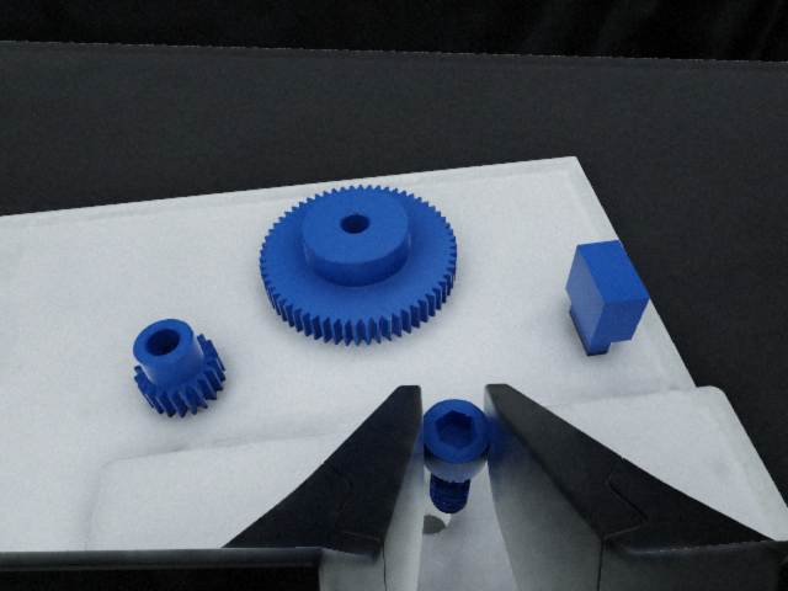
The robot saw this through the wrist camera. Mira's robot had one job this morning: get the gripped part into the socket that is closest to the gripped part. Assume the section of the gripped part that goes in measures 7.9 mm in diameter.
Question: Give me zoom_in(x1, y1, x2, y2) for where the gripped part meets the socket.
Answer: zoom_in(370, 380, 530, 540)
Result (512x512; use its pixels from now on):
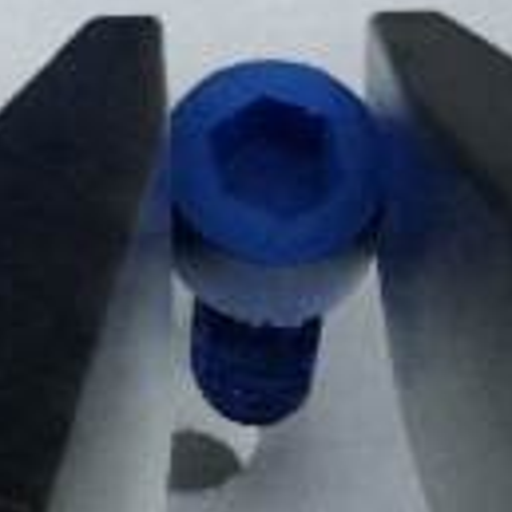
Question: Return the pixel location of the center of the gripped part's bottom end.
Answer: [252, 365]
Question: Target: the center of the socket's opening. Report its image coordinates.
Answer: [189, 423]
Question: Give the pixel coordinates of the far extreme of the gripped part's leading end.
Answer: [254, 307]
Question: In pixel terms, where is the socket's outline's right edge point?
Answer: [257, 428]
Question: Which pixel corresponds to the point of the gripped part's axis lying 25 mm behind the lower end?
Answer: [271, 180]
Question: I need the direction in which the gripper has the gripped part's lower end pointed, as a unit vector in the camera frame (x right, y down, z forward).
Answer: [0.03, 0.66, 0.75]
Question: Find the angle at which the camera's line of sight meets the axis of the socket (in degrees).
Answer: 20 degrees
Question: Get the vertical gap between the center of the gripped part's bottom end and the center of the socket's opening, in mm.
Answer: 8.0 mm
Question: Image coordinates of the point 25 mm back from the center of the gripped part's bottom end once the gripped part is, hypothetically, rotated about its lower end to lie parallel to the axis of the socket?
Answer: [265, 186]
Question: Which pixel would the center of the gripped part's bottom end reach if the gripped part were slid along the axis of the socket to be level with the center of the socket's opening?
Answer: [248, 411]
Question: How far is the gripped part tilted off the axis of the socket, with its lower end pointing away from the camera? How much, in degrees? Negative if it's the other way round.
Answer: -1
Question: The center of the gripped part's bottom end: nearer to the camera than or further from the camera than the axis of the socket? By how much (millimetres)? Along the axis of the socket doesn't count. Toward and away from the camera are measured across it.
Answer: Further, 1.1 mm
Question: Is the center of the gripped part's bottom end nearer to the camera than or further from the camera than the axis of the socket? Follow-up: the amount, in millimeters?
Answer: Further, 1.1 mm
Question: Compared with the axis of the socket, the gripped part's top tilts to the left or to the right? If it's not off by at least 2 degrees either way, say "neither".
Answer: neither
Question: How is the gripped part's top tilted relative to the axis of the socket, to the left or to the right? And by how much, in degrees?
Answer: Right, 1 degree
